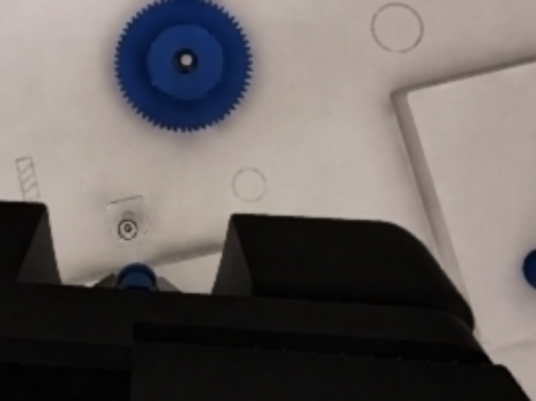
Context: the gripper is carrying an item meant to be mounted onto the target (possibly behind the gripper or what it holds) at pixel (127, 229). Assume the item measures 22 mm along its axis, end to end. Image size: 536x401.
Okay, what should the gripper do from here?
Shift the item 5.0 mm to the left and 8.2 mm nearer to the camera. Then guide it straight on.
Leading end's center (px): [137, 284]
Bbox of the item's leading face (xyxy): [116, 262, 158, 306]
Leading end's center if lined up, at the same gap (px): [124, 258]
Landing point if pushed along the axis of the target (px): [138, 251]
